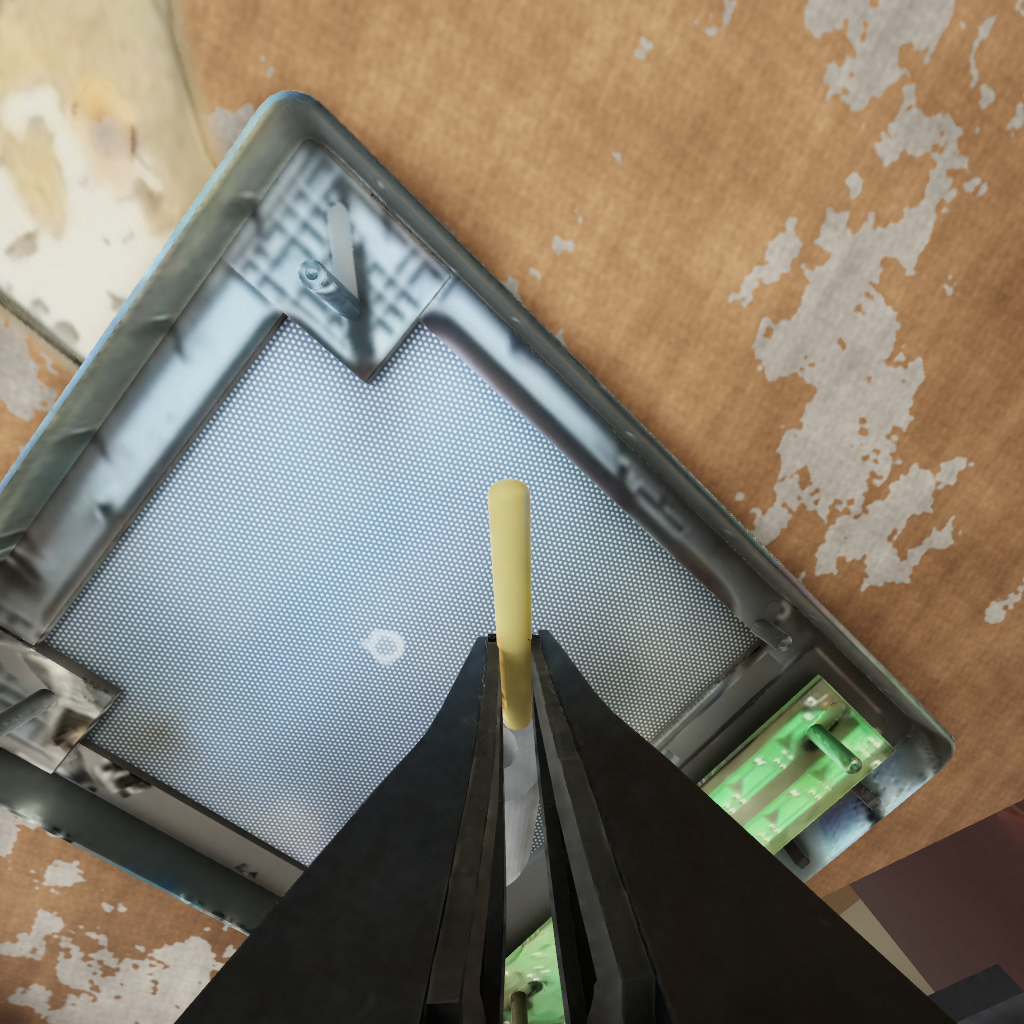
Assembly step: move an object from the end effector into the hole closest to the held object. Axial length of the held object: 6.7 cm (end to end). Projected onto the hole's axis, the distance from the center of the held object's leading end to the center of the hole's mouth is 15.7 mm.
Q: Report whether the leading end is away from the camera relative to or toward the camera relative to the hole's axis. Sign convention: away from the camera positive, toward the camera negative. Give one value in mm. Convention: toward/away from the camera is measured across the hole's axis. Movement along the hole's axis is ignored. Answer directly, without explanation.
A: -3
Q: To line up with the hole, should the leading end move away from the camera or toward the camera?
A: away
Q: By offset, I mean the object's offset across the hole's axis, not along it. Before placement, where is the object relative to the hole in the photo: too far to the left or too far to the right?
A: It's too far to the right.
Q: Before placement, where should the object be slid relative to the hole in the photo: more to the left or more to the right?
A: It should be slid more to the left.
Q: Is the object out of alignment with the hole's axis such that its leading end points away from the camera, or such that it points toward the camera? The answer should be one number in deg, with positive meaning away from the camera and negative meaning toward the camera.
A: 1
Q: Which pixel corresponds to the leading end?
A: (517, 720)
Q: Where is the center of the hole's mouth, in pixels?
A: (495, 746)
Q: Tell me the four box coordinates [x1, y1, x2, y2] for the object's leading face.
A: [503, 708, 530, 733]
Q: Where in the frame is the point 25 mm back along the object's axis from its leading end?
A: (514, 650)
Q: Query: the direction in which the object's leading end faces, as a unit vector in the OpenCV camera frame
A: [0.03, 0.90, 0.44]
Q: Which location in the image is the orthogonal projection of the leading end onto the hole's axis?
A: (498, 709)
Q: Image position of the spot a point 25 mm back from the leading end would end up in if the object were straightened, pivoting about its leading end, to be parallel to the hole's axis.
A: (524, 649)
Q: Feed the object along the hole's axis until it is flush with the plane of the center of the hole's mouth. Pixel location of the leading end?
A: (513, 757)
